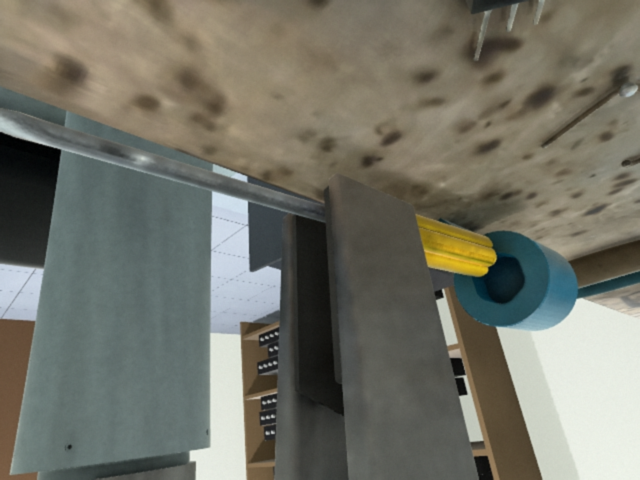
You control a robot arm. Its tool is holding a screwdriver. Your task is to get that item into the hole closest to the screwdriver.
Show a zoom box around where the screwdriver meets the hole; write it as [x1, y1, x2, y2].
[390, 170, 550, 330]
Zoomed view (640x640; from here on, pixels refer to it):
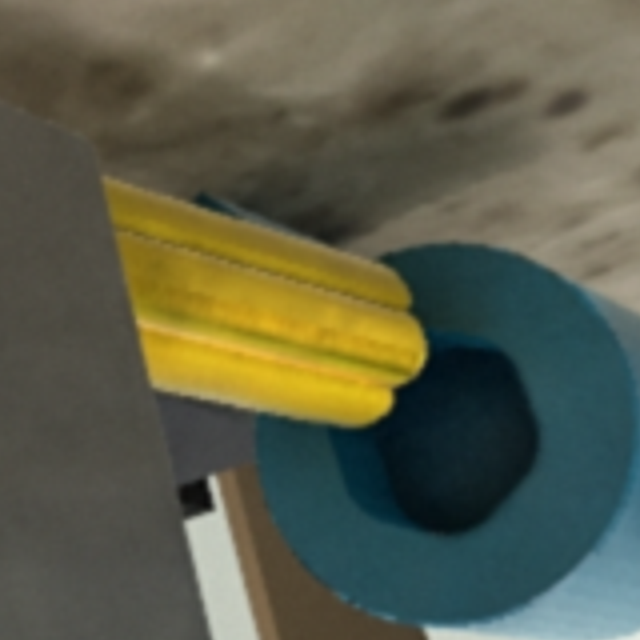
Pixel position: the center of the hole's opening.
(428, 429)
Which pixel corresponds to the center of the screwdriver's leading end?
(357, 347)
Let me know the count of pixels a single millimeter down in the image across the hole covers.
10.4
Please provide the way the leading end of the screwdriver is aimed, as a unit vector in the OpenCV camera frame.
[0.81, 0.18, 0.56]
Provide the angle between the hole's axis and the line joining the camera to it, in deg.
26°
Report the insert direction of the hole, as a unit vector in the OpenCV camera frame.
[0.74, 0.20, 0.65]
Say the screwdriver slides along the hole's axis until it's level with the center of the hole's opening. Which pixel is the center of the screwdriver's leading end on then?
(364, 349)
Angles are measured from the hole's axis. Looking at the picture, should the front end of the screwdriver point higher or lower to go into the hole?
lower
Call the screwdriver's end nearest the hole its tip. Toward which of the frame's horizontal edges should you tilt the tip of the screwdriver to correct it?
Toward the bottom edge
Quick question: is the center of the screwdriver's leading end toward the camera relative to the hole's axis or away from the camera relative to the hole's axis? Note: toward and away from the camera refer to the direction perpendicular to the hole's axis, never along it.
away
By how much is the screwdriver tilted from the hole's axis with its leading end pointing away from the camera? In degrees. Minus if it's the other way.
-6
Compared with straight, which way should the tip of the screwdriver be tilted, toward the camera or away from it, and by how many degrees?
Away from the camera, 6°
